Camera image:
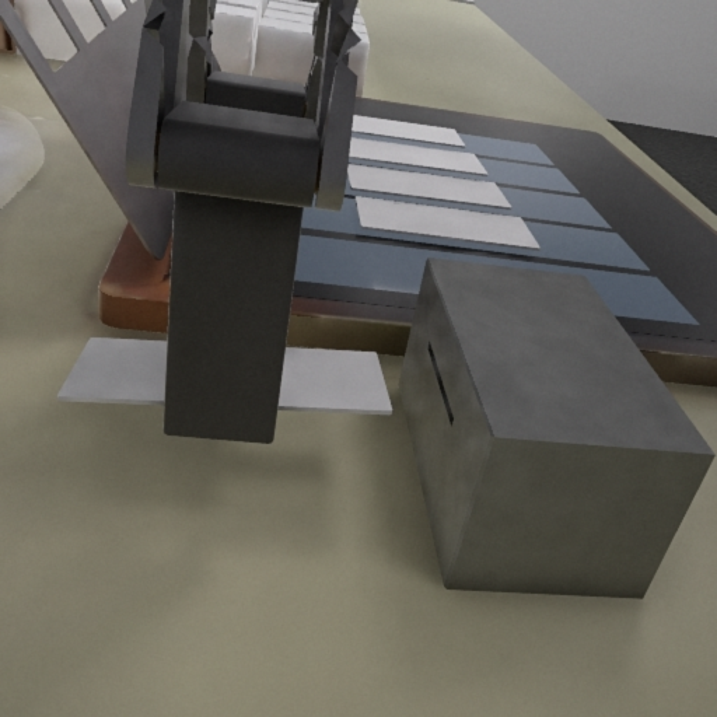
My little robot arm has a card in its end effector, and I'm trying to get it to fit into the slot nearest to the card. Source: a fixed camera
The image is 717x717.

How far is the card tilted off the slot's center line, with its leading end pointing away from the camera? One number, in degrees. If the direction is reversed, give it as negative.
-2

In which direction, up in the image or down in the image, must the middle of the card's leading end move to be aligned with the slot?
up

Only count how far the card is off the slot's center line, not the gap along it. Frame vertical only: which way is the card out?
Toward the bottom

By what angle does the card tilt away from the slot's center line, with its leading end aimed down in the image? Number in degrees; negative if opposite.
-2

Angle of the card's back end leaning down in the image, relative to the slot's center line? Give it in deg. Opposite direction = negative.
2

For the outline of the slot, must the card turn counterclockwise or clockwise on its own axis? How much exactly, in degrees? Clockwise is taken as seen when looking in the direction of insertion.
clockwise, 8 degrees

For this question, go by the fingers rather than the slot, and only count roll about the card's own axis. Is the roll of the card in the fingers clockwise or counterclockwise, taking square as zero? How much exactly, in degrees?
0 degrees

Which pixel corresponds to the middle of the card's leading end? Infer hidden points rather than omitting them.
(383, 381)

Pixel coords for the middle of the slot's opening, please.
(439, 380)

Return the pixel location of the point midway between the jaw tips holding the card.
(227, 376)

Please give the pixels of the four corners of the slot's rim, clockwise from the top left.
(429, 340), (453, 418), (451, 427), (427, 347)

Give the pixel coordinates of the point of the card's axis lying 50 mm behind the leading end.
(179, 371)

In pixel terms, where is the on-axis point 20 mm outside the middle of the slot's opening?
(361, 373)

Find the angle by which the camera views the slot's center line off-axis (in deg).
75 degrees

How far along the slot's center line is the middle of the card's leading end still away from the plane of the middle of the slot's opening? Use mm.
14.0 mm

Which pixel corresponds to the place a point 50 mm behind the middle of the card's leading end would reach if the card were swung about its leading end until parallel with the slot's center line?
(179, 363)

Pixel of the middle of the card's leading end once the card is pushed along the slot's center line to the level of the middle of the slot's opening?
(438, 386)
